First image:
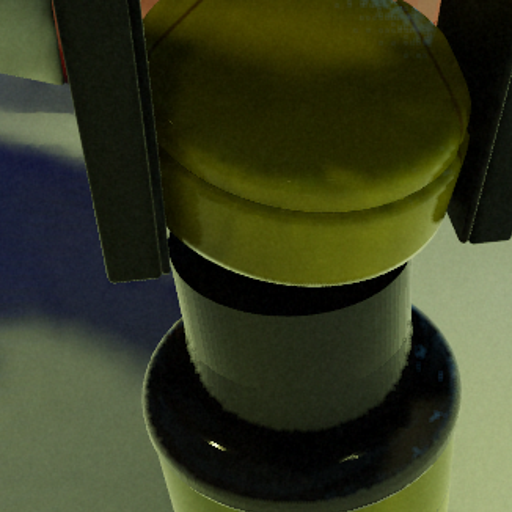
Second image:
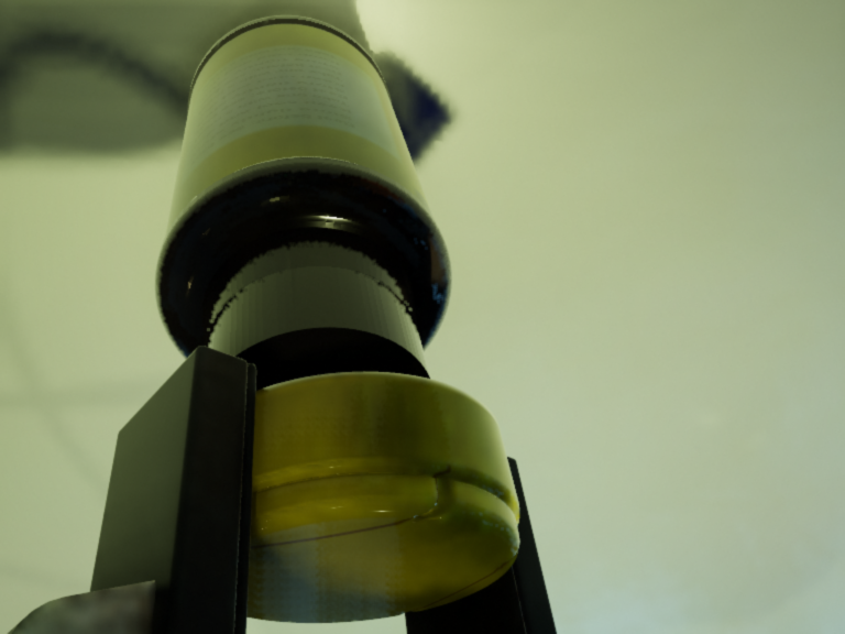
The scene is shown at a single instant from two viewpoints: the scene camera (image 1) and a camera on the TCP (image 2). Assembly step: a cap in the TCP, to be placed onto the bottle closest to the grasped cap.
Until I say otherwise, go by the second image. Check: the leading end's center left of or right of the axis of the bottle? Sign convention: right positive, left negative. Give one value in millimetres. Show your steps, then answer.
Leading end at (351, 456), bottle at (321, 417)
Gap along the axis ≈ 8.3 mm
Pushed straight on, it lands at (345, 410)
Its miss has a component of 25.0 px right
Scale that way ≈ 7.11 px/mm
Offset = 25.0 / 7.11 = 3.5 mm
Final answer: 3.5

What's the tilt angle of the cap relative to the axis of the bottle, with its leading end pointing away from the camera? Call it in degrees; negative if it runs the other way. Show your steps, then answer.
Leading end at (351, 456)
10 mm back along its center line: (354, 529)
If it were straight, that would be at (358, 520)
The difference has a component of 10.4 px farther from the camera
At about 4.76 px/mm, that's 10.4 / 4.76 = 2.2 mm
Its rear end leans asin(2.2 / 10) = 13° that way, so its leading end points closer to the camera
Final answer: -13

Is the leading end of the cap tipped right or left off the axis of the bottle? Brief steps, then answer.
Leading end at (351, 456)
10 mm back along its center line: (354, 529)
If it were straight, that would be at (358, 520)
The difference has a component of 4.7 px left
At about 8.2 px/mm, that's 4.7 / 8.2 = 0.6 mm
Its rear end leans asin(0.6 / 10) = 3° that way, so its leading end points right
Final answer: Right

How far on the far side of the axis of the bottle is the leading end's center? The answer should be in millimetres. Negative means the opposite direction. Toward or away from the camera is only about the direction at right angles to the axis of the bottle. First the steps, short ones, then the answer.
The second image: leading end at (351, 456), bottle at (321, 417)
The first image: leading end at (299, 167), bottle at (292, 235)
Let g be the gap along the axis, d the offset away from the second image's camera, and s the offset to the right in the second image
s ≈ 3.5 mm
In the second image it looks 5.5 mm out along the axis: 0.73 g + 0.68 d - 0.02 s = 5.5
In the first image it looks 8.5 mm out along the axis: 0.81 g - 0.4 d + 0.44 s = 8.5
Solving: g = 8.3 mm, d = -0.7 mm
Final answer: -0.7
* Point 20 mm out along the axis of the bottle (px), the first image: (278, 95)
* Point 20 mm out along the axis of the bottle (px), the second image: (330, 540)
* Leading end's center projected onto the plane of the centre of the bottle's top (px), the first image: (304, 220)

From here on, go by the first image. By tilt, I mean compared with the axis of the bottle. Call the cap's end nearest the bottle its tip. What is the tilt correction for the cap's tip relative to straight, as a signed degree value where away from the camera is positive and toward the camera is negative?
-11°

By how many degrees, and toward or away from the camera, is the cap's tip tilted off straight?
11 degrees, away from the camera.
